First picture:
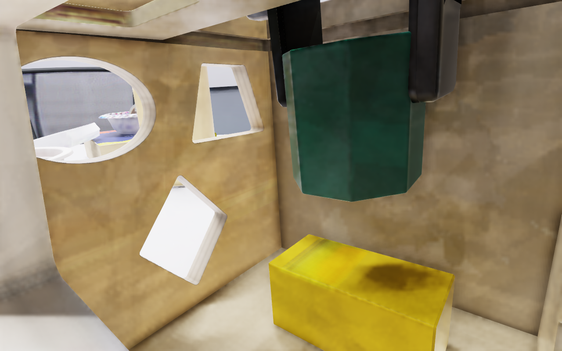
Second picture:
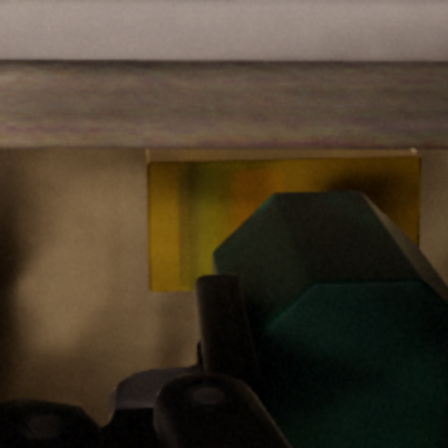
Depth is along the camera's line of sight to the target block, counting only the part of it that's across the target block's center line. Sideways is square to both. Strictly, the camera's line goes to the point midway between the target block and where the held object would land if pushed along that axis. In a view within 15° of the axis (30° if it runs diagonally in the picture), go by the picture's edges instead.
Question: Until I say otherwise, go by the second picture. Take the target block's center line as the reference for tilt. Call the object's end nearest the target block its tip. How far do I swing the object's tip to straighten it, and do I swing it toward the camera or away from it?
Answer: 4°, away from the camera
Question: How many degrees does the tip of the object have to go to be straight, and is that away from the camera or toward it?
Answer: 4°, away from the camera
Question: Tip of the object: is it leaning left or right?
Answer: Right.
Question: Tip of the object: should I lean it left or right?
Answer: Left.
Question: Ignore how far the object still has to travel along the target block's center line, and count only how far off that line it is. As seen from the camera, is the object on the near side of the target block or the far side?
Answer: far
